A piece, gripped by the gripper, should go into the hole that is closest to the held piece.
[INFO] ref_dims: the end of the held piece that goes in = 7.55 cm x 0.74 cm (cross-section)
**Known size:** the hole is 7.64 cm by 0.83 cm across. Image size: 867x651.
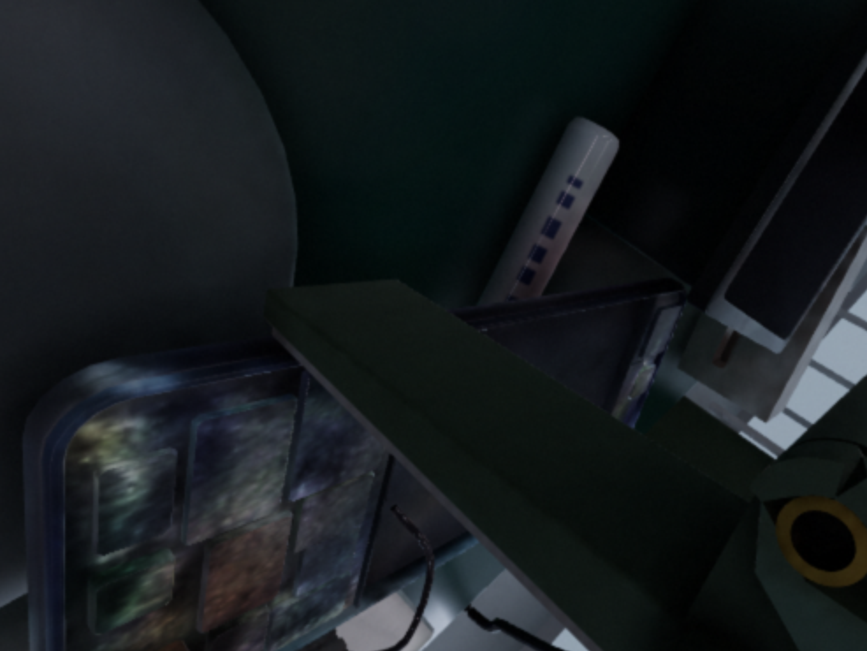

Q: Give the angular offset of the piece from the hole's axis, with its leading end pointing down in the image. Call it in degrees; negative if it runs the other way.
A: -1
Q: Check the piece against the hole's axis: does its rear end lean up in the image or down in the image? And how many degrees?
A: Down, 1°
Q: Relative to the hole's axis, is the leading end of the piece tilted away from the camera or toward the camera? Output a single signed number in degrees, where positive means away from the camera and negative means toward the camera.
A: 0
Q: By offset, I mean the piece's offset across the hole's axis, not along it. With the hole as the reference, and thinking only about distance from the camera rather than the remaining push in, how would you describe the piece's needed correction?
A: Further from the camera
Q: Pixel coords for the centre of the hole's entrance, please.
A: [745, 307]
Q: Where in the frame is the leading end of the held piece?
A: [647, 372]
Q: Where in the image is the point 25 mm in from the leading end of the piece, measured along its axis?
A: [610, 387]
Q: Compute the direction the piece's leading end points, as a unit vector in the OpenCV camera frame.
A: [0.59, -0.12, 0.80]
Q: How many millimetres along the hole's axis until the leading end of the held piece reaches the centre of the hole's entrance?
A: Can't tell exactly at this size: probably 104 to 139 mm. A closer look would settle it.
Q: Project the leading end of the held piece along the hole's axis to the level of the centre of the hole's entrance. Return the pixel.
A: [770, 328]
